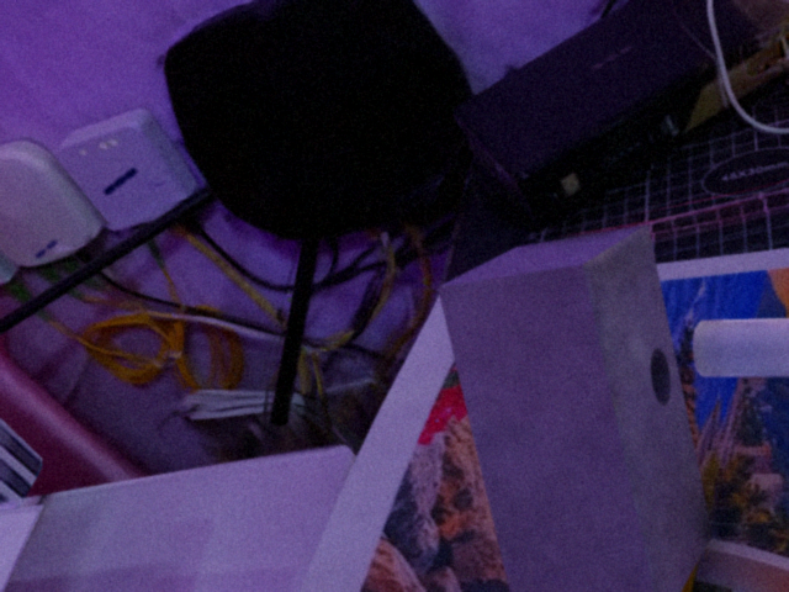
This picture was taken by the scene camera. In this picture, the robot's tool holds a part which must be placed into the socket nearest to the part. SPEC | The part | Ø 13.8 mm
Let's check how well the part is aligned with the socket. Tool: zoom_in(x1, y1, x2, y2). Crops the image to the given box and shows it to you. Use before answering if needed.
zoom_in(559, 230, 789, 460)
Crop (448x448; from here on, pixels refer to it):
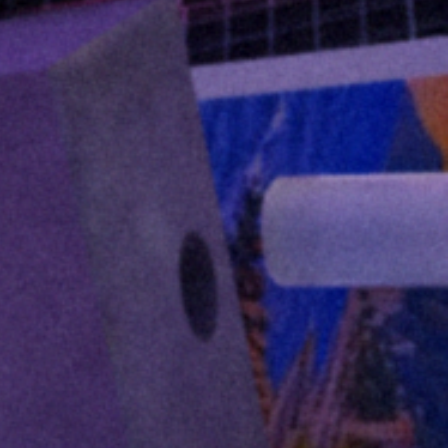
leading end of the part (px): [269, 231]
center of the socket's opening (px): [199, 286]
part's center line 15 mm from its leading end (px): [393, 229]
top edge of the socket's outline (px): [192, 229]
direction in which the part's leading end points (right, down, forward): [-0.89, 0.04, 0.46]
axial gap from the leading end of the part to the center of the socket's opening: 12 mm
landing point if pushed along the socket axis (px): [177, 241]
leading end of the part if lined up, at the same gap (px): [290, 277]
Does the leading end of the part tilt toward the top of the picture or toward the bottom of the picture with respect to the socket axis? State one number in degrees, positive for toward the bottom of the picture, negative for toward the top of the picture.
-5
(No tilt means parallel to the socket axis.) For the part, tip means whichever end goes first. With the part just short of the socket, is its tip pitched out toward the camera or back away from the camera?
Out toward the camera
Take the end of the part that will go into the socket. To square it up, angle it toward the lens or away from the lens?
Away from the lens
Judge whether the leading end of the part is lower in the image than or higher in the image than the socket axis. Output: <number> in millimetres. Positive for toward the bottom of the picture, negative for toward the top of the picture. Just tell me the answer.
-6
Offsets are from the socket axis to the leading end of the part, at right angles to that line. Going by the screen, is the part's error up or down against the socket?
The error is up on the screen.
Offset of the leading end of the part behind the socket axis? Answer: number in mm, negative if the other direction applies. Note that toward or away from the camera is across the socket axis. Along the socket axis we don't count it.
-7
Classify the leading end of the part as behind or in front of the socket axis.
in front
